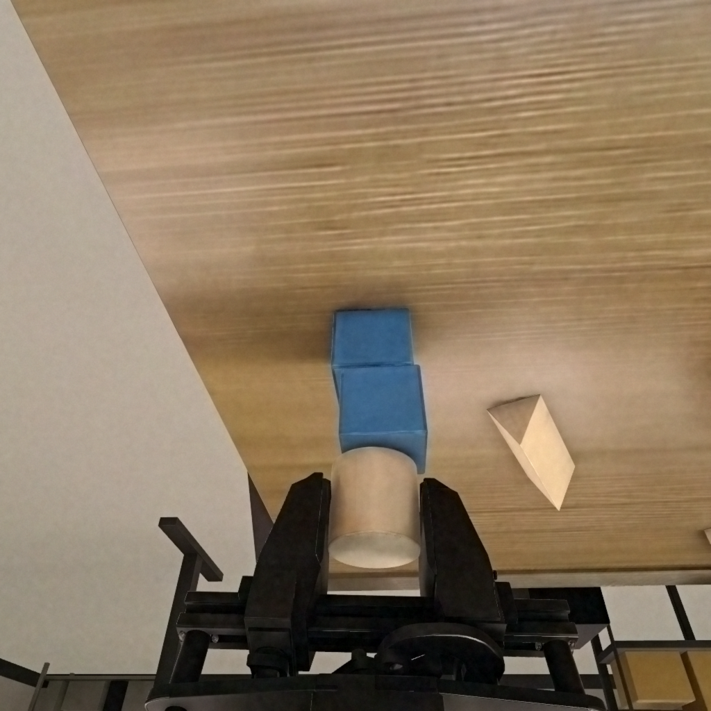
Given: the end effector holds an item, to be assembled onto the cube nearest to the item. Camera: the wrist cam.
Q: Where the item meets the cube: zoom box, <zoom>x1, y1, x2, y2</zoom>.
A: <zoom>310, 390, 480, 560</zoom>
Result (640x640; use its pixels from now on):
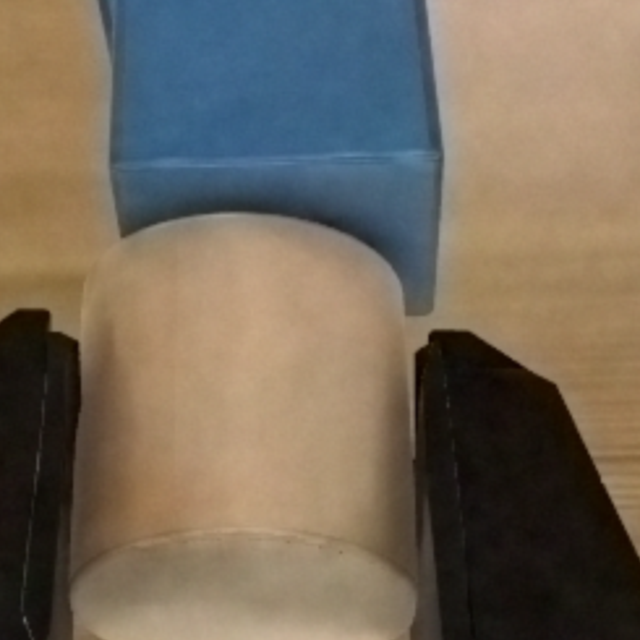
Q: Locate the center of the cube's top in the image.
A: (280, 246)
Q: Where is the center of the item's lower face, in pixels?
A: (243, 294)
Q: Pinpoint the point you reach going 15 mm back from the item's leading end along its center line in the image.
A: (242, 447)
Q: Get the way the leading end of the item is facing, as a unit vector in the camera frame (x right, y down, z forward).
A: [0.03, -0.75, 0.66]
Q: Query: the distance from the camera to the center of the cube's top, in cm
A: 18.0 cm
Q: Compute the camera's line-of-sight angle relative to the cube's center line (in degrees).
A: 59
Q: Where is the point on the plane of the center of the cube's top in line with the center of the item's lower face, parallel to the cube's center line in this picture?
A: (242, 283)
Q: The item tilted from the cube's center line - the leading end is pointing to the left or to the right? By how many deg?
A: 1° right
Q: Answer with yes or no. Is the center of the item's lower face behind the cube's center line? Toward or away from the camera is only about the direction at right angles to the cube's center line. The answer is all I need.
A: yes
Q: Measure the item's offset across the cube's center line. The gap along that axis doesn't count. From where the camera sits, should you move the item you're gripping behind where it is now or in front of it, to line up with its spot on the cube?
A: In front
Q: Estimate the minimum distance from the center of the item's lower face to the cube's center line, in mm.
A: 7.3
